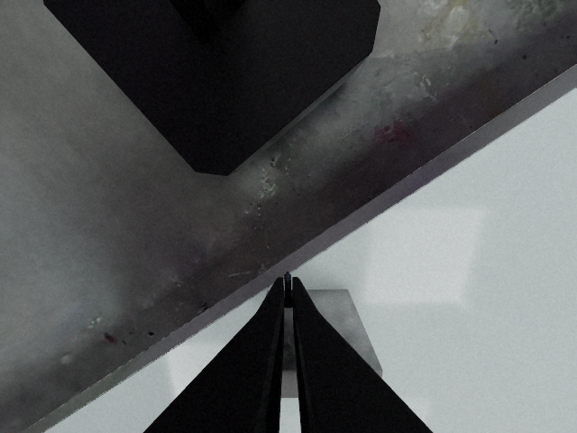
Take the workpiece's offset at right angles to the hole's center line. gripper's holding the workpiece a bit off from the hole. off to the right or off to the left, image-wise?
to the left
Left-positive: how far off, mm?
2.9 mm
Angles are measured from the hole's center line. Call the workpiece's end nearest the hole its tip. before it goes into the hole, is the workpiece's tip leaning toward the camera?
no
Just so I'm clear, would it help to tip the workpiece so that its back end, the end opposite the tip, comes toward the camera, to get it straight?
No
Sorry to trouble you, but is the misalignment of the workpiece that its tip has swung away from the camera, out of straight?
Yes
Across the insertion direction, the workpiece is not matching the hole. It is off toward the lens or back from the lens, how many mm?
Back from the lens, 3.6 mm.
